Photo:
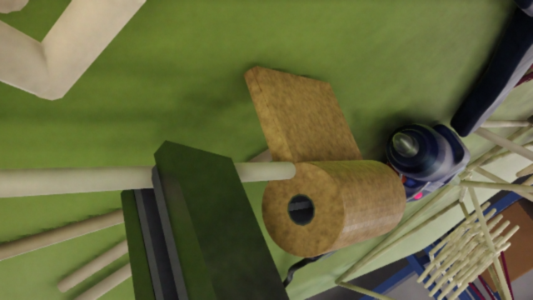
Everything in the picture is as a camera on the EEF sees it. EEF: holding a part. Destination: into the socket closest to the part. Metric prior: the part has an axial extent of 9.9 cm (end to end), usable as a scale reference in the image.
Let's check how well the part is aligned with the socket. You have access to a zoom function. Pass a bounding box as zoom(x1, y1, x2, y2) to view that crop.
zoom(170, 70, 340, 240)
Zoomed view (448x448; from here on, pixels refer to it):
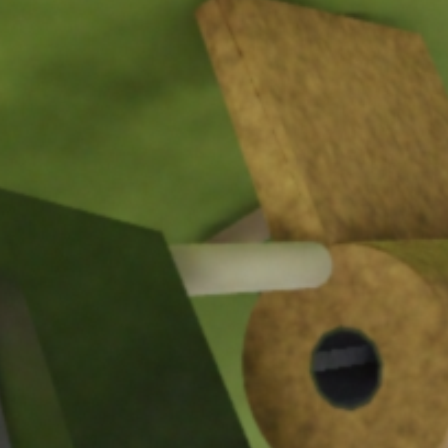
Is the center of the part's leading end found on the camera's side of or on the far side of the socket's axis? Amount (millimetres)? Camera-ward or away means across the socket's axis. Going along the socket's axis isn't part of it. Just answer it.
1 mm to the far side
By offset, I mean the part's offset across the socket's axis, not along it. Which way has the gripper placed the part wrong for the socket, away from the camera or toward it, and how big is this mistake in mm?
Away from the camera, 1 mm.
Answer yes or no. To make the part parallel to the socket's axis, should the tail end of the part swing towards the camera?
yes
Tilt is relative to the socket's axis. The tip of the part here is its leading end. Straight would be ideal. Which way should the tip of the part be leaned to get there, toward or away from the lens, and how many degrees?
Away from the lens, 6°
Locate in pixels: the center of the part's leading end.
(317, 264)
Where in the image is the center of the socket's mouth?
(345, 368)
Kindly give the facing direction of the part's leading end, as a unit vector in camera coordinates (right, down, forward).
[0.62, 0.00, 0.78]
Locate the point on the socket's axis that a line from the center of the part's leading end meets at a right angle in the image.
(336, 369)
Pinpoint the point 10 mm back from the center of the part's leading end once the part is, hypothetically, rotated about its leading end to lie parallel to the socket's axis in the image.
(259, 267)
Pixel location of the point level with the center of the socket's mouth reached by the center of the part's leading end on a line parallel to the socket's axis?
(326, 263)
